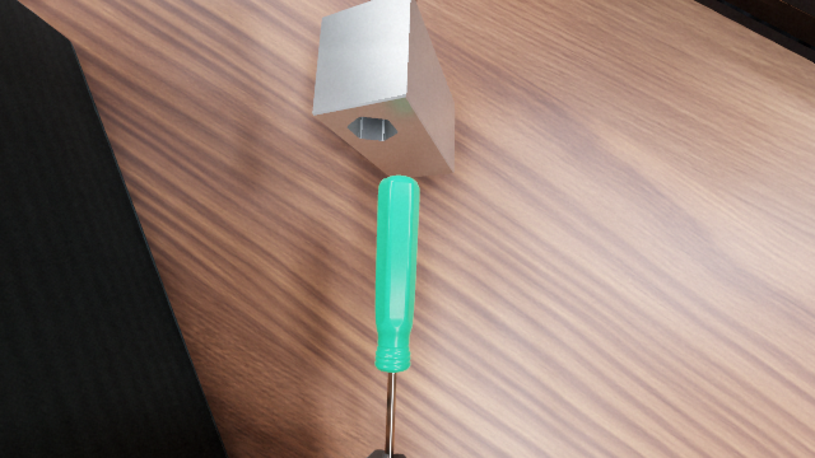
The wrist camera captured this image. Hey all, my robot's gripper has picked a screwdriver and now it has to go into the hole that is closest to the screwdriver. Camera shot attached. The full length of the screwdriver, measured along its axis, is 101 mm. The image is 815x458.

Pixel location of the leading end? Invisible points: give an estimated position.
x=399, y=177

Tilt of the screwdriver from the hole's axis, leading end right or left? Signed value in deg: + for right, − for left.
0

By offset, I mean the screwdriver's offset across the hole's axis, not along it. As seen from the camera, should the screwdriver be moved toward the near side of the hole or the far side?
near

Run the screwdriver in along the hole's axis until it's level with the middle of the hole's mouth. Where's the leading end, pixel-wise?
x=401, y=135

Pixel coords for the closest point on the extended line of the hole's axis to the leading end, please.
x=370, y=173

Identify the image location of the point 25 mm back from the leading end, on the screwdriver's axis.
x=396, y=266

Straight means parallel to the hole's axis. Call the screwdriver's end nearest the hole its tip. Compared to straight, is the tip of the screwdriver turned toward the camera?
Yes

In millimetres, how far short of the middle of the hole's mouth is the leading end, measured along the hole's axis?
13.0 mm

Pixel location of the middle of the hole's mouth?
x=372, y=129

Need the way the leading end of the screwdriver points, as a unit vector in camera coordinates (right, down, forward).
[0.03, -0.99, 0.13]
